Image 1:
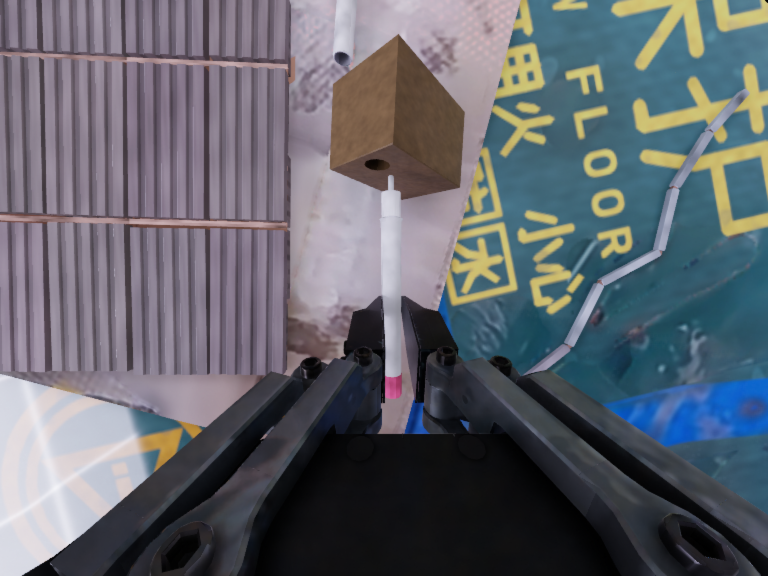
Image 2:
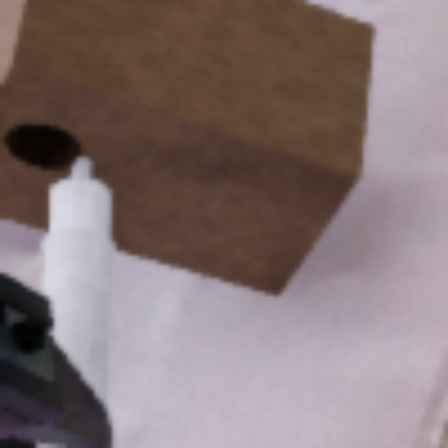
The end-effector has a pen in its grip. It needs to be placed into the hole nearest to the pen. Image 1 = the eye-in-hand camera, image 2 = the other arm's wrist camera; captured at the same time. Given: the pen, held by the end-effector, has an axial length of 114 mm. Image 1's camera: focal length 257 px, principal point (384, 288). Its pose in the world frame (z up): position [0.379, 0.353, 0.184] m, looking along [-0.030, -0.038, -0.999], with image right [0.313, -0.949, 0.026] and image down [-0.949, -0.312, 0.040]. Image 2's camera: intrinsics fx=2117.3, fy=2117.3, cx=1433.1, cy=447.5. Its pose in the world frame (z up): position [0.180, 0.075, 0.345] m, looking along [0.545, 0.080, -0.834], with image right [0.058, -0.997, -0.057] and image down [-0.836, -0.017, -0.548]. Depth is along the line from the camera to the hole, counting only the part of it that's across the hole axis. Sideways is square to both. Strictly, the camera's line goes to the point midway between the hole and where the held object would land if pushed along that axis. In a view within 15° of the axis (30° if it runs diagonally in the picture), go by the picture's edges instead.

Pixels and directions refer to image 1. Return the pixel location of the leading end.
(390, 174)
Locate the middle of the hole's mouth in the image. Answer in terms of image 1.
(377, 165)
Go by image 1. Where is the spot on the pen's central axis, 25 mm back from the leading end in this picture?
(391, 226)
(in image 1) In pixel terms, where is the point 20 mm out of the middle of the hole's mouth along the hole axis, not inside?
(375, 206)
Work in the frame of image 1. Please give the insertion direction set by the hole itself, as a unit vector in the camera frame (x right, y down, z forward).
[0.05, -1.00, -0.04]
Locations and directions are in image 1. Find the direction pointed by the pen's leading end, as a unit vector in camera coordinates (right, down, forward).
[-0.01, -0.99, -0.12]
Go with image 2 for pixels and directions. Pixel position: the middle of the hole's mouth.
(43, 146)
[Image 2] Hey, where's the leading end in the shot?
(82, 159)
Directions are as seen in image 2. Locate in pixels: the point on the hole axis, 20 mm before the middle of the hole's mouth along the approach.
(27, 226)
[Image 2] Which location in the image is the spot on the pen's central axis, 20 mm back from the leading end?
(79, 242)
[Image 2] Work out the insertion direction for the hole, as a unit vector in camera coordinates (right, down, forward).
[-0.21, -0.81, 0.55]
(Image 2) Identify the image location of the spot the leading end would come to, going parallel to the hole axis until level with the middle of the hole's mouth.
(85, 144)
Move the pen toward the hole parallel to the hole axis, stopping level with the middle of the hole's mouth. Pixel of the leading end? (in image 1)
(391, 167)
